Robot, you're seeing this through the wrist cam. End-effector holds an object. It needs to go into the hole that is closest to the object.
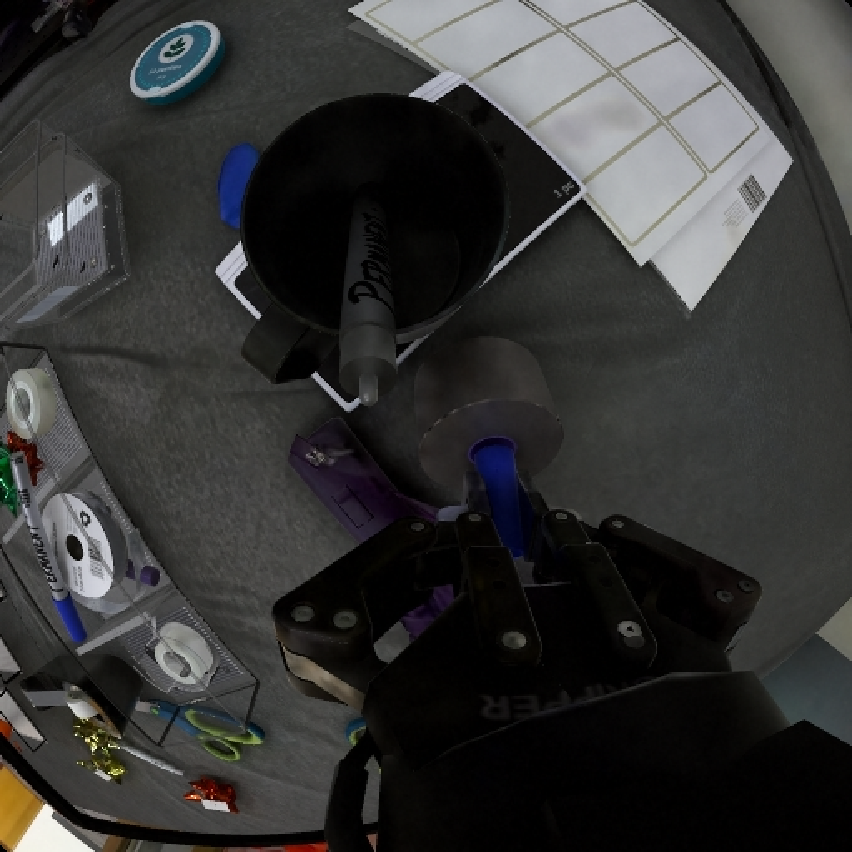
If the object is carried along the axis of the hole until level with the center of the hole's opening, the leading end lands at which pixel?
[493, 451]
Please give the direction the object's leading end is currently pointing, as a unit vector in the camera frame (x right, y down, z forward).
[-0.01, -0.80, 0.60]
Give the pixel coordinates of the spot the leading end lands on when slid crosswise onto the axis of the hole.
[493, 456]
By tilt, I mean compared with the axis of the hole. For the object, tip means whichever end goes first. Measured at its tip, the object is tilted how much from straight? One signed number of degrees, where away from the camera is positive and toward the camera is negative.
-4°
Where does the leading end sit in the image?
[494, 455]
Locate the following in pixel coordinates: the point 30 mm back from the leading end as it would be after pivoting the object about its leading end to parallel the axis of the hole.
[506, 516]
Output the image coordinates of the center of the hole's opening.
[492, 452]
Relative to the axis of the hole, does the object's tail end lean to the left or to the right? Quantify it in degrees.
Left, 4°
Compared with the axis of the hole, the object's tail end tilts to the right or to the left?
Left
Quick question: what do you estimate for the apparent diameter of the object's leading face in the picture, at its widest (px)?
39 px
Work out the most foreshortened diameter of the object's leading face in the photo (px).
21 px
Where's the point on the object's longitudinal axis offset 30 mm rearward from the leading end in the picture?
[501, 519]
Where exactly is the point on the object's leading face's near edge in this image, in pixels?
[491, 444]
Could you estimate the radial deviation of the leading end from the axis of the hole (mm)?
0.4 mm
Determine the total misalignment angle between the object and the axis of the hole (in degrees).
6°
